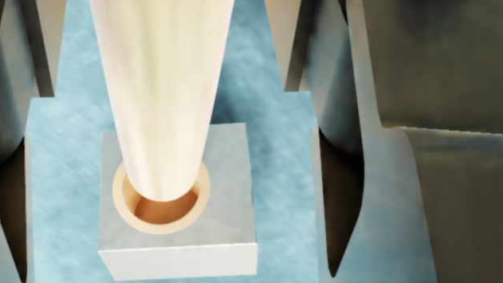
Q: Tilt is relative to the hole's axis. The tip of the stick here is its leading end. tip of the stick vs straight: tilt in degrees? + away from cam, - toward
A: +10°
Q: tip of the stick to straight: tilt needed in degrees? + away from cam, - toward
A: -10°
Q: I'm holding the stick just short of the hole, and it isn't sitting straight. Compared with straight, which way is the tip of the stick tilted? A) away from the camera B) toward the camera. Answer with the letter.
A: A
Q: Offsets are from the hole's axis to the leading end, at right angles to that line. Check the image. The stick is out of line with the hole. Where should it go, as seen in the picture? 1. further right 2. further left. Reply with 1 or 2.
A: 2
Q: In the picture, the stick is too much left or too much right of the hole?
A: Too much right
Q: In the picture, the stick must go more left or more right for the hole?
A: More left
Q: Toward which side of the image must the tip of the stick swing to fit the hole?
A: Right
